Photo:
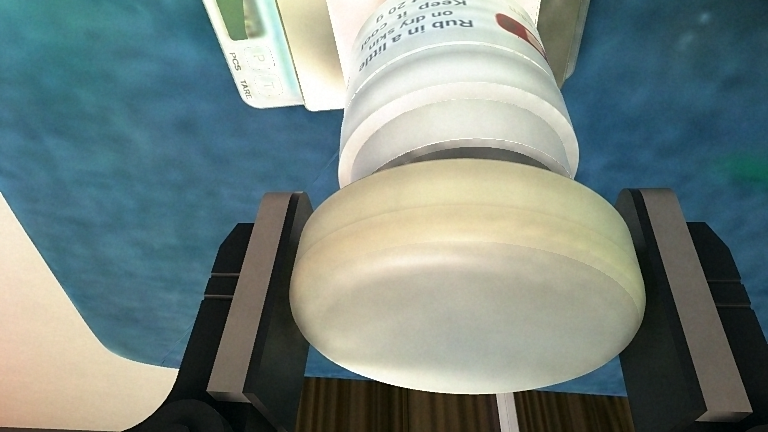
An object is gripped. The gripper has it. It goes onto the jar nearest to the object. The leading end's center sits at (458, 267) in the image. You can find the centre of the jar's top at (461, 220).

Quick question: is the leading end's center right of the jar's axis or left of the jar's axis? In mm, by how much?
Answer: 1.4 mm left

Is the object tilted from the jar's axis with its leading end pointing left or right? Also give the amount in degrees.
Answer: 5° right

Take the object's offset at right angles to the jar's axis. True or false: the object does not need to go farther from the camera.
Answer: False

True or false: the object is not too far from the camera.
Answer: True

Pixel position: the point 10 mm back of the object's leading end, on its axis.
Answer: (459, 320)

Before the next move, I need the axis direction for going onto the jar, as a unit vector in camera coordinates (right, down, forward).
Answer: [0.00, -0.79, 0.62]

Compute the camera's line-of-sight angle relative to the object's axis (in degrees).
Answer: 58

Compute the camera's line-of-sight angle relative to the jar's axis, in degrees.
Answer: 53

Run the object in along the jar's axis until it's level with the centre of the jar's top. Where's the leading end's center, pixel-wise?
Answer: (452, 206)

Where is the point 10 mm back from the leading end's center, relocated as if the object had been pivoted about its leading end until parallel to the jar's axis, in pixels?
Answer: (464, 319)
